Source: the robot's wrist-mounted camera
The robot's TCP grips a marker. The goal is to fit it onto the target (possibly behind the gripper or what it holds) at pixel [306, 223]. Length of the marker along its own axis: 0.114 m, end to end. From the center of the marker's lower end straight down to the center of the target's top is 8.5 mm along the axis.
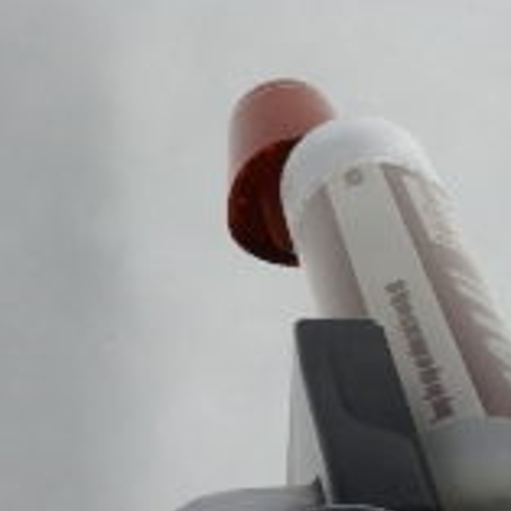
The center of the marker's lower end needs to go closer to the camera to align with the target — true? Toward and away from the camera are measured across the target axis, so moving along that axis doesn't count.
No
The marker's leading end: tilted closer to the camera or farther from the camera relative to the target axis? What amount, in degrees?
7° farther
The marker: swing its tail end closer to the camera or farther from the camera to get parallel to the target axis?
Farther
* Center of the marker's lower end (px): x=356, y=186
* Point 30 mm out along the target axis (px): x=336, y=349
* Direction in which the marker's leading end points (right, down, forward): [-0.03, -0.30, 0.95]
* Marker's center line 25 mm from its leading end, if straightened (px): x=387, y=290
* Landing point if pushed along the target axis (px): x=346, y=155
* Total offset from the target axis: 10.3 mm
